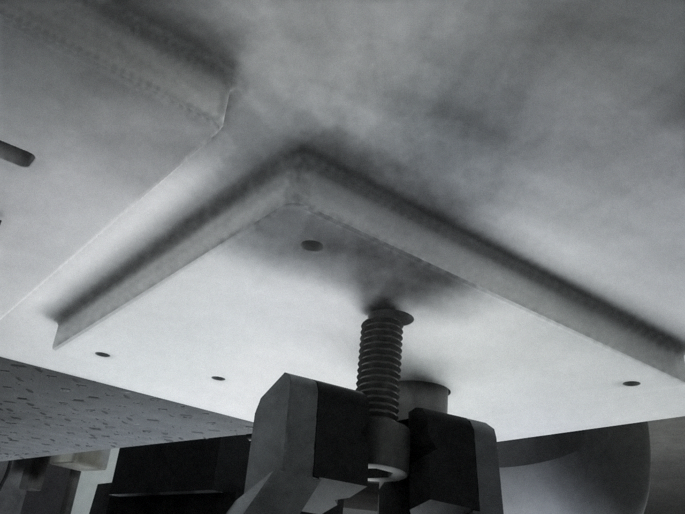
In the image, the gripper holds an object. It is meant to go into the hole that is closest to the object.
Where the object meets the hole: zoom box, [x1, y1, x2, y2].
[250, 260, 490, 500]
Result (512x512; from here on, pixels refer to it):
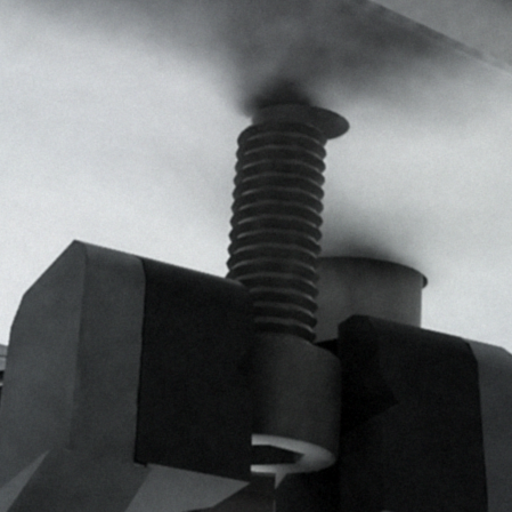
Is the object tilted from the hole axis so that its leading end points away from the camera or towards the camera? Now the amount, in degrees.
away, 4 degrees
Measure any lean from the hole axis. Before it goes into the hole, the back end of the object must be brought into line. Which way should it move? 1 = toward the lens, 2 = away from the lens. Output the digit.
2
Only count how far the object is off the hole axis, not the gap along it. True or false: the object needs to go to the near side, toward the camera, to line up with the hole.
False
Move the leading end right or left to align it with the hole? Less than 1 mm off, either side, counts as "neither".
right
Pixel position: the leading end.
(282, 136)
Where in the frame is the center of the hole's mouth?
(300, 124)
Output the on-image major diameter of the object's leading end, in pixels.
90 px
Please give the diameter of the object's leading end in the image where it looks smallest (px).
37 px
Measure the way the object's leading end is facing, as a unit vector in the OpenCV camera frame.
[0.09, -0.86, 0.50]
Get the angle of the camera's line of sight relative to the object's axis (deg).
65 degrees
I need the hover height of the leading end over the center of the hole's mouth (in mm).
1.9 mm
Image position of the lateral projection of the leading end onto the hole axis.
(298, 144)
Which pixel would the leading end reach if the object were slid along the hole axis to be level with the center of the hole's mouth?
(283, 116)
